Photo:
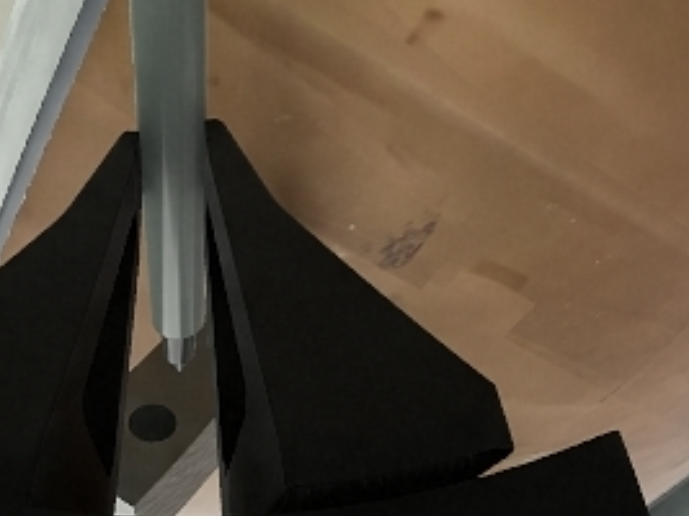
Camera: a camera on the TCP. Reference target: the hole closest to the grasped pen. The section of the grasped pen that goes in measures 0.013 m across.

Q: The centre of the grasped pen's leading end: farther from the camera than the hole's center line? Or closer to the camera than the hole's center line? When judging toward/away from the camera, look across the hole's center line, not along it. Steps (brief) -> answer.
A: Leading end at (179, 368), hole at (152, 422)
Gap along the axis ≈ 30.3 mm
Pushed straight in, it lands at (179, 417)
Its miss has a component of 4.8 px farther from the camera
Scale that way ≈ 2.59 px/mm
Offset = 4.8 / 2.59 = 1.9 mm
Answer: Farther

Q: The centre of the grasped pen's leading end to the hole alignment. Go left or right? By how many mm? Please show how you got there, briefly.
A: Leading end at (179, 368), hole at (152, 422)
Gap along the axis ≈ 30.3 mm
Pushed straight in, it lands at (179, 417)
Its miss has a component of 26.6 px right
Scale that way ≈ 3.29 px/mm
Offset = 26.6 / 3.29 = 8.1 mm
Answer: 8.1 mm left

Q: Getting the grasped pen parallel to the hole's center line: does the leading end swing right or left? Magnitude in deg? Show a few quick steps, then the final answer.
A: Leading end at (179, 368)
50 mm back along its center line: (175, 249)
If it were straight, that would be at (180, 249)
The difference has a component of 4.6 px left
At about 4.53 px/mm, that's 4.6 / 4.53 = 1.0 mm
Its tail end leans asin(1.0 / 50) = 1° that way, so its leading end points right
Answer: 1° left

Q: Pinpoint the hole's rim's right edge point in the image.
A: (177, 422)

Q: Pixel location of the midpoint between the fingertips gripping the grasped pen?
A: (172, 148)

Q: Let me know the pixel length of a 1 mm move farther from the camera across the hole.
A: 2.6

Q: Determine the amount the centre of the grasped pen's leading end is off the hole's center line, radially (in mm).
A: 8.3
